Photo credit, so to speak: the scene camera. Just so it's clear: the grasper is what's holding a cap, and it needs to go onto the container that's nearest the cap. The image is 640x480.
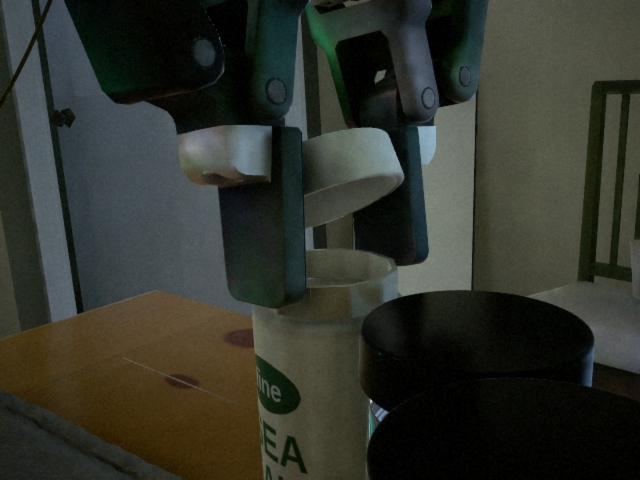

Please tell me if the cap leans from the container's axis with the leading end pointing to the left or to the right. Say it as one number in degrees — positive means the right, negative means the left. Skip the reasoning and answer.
18
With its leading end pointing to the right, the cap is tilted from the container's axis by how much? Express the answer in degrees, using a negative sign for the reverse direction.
18
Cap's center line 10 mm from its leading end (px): (314, 170)
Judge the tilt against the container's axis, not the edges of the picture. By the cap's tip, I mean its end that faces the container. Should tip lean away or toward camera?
away
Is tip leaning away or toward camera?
toward
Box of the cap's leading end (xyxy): [248, 172, 404, 237]
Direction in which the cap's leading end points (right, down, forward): [0.33, 0.93, -0.17]
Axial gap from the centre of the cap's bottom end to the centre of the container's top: 15.5 mm
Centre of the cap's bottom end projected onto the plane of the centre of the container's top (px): (328, 265)
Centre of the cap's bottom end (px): (326, 206)
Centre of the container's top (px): (327, 265)
